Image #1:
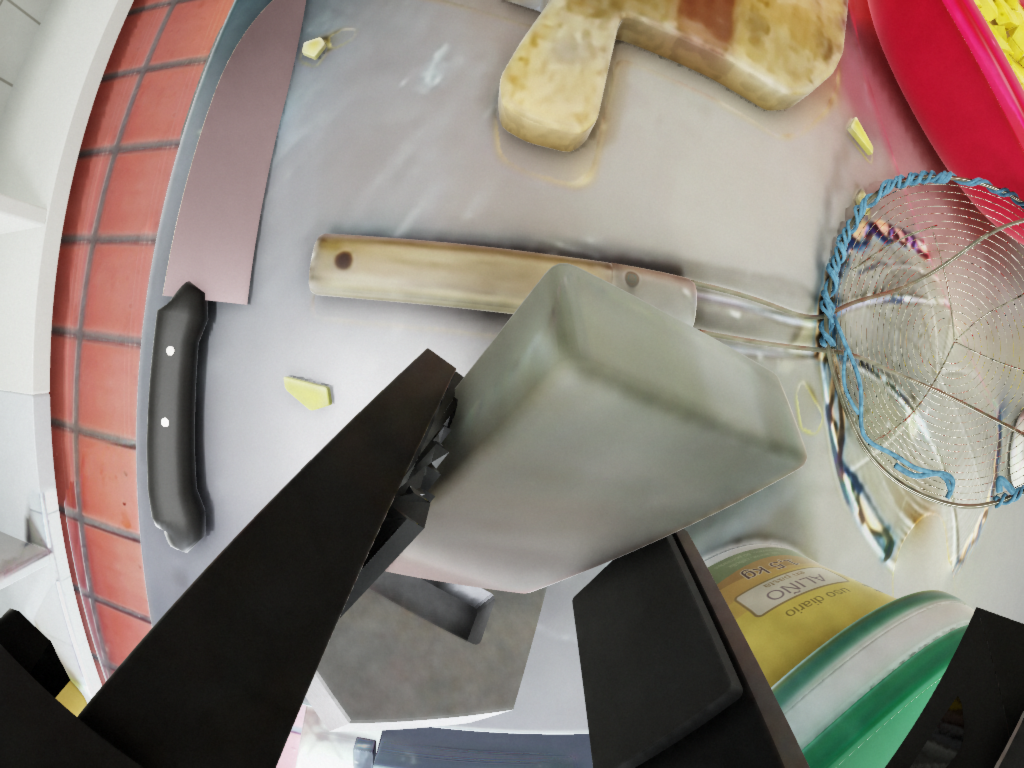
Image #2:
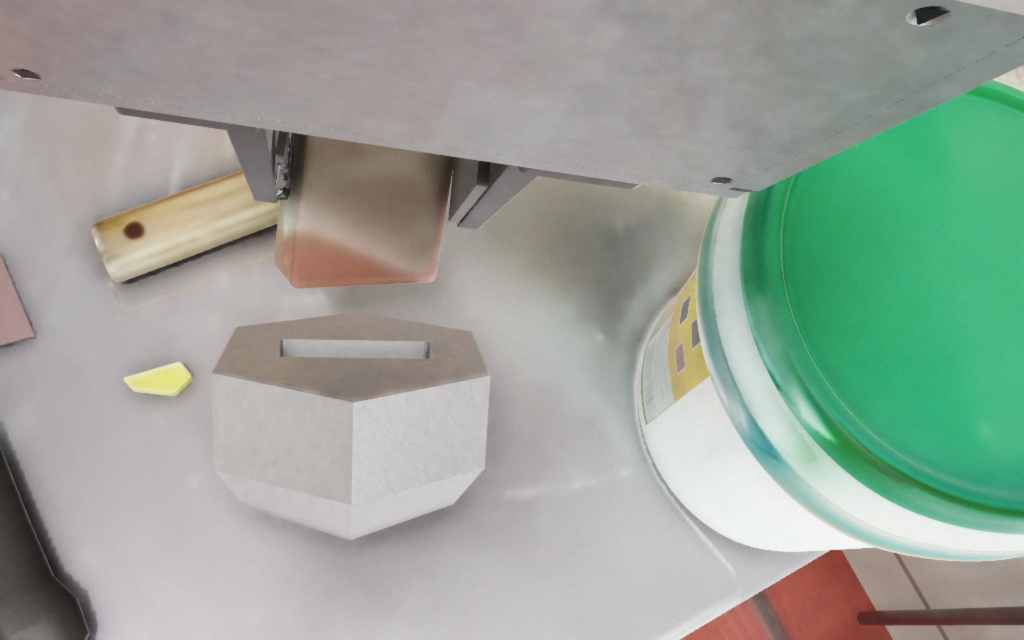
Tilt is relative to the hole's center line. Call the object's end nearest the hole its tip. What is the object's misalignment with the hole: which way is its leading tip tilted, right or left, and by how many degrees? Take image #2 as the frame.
Left, 5.1 degrees
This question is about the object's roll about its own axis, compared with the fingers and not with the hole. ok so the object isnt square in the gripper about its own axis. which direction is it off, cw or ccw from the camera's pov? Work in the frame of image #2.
ccw
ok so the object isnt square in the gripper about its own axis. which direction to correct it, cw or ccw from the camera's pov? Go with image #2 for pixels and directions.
cw
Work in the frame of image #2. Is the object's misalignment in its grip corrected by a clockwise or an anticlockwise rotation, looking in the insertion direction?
Clockwise
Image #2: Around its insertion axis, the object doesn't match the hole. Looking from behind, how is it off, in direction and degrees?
Counter-clockwise by 22.2°
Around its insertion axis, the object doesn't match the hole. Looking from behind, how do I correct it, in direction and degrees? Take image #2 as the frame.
Clockwise by 22.2°
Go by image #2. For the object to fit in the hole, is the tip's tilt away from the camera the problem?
Yes
